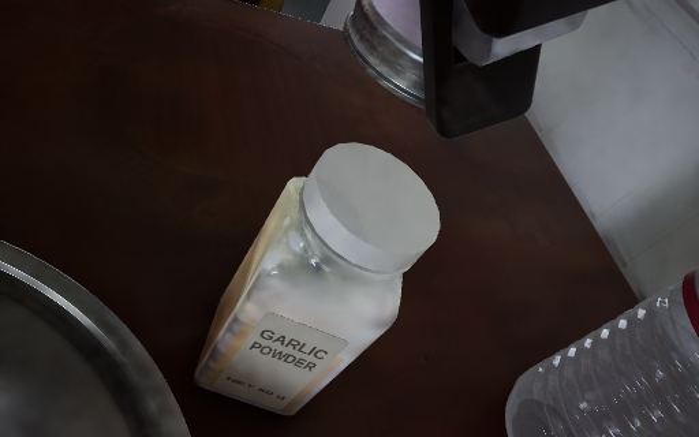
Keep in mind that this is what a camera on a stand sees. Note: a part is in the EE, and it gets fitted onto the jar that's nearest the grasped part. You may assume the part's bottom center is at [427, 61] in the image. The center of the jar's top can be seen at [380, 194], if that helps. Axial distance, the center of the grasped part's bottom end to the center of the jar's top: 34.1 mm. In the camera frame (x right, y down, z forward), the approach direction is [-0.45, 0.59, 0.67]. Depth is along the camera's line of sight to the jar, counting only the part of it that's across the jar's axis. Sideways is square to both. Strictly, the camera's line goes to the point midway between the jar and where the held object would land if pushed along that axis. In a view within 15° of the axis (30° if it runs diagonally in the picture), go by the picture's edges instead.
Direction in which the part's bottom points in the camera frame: [-0.35, 0.64, 0.68]
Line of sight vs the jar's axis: 52°
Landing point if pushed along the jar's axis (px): [362, 156]

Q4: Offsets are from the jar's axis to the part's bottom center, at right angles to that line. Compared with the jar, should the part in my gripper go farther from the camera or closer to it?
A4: It should go closer to the camera.

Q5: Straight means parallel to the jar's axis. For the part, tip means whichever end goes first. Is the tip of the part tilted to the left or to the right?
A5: The tip is tilted to the right.
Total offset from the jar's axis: 14.1 mm
